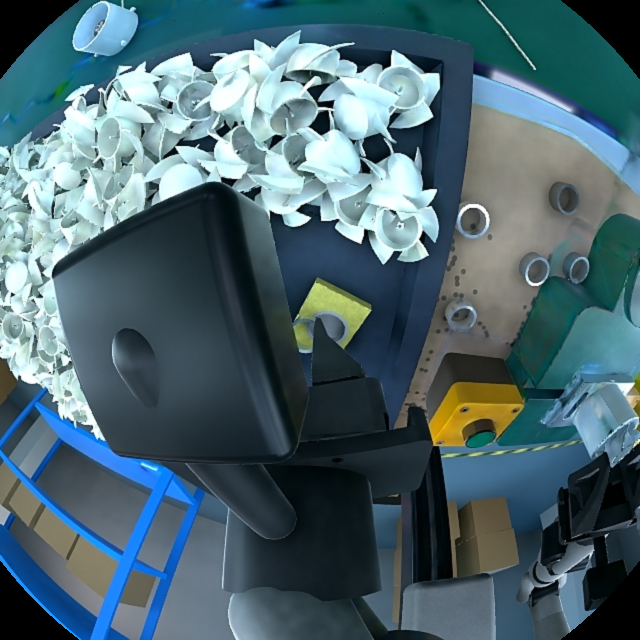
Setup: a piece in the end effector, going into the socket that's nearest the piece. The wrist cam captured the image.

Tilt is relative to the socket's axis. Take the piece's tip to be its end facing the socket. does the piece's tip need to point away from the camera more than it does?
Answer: no

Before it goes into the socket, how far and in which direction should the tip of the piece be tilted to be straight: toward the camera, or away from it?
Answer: 20° toward the camera

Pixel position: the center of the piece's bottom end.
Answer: [307, 331]

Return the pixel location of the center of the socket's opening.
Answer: [327, 329]

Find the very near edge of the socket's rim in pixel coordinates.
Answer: [331, 314]

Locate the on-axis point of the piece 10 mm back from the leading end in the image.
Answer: [305, 335]

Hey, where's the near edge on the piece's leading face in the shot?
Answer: [311, 315]

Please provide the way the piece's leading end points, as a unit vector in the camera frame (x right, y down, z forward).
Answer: [0.11, -0.20, 0.97]

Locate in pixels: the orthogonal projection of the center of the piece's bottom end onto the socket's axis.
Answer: [325, 335]

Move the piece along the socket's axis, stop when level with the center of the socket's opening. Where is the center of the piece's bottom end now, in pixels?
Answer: [309, 325]
